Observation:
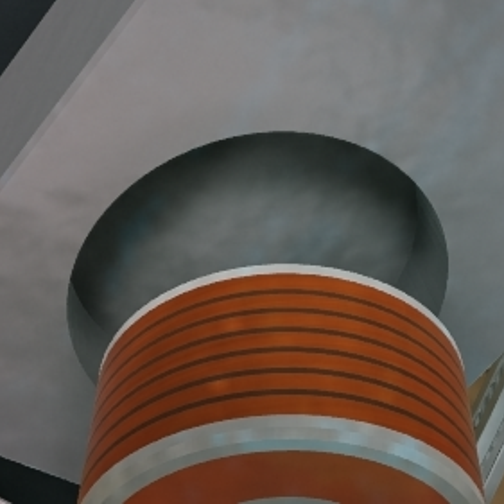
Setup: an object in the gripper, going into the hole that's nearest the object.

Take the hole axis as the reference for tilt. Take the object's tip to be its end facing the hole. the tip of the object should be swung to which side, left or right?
left

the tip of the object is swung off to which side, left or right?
right

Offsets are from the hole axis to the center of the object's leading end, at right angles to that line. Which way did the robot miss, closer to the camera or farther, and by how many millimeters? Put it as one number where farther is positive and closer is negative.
+7.1 mm

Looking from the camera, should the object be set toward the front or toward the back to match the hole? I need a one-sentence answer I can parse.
It should be set toward the front.

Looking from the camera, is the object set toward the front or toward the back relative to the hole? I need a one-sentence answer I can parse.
It is set toward the back.

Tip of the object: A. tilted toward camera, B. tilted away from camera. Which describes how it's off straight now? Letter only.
A

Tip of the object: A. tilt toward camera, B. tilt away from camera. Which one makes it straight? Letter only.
B

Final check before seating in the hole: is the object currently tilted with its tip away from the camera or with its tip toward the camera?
It is tilted with its tip 6° toward the camera.
